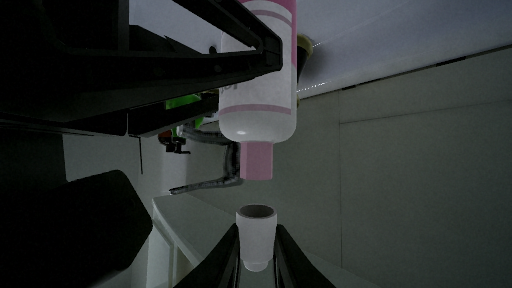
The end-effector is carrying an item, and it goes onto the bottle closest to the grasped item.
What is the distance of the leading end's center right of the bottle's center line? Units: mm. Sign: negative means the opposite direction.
0
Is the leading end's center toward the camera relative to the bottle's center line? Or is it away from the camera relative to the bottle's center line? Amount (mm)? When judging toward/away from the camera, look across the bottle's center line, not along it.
Can't tell exactly from this view: somewhere between 7 mm toward and 8 mm away. A closer look or another angle would help.
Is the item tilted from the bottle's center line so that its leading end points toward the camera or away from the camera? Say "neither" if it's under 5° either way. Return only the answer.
neither
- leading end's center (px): [256, 210]
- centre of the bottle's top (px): [256, 177]
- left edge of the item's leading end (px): [236, 209]
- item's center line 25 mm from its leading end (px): [255, 254]
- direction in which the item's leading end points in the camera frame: [0.02, -1.00, 0.05]
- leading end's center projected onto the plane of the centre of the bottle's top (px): [257, 176]
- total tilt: 1°
